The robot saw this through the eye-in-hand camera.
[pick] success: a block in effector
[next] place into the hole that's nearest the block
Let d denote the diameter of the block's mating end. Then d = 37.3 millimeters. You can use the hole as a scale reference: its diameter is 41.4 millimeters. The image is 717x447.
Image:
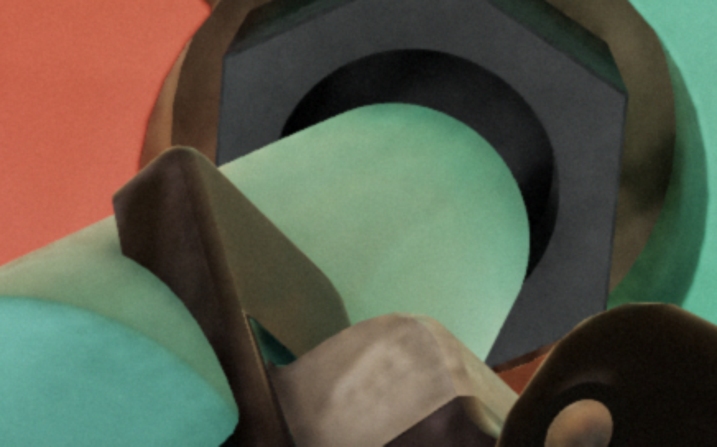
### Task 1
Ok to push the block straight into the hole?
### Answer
No. Swing the block's back end 8° right and 8° away from the camera, pivoting on its leading end. Move the block 1.8 mm right and 4.9 mm towards the camera. Then guide it straight in.
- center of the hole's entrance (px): (413, 189)
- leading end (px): (397, 233)
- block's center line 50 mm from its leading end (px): (329, 297)
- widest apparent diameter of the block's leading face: 268 px
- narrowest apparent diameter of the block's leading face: 255 px
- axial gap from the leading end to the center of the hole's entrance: 6.3 mm
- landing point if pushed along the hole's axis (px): (398, 220)
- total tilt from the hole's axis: 11°
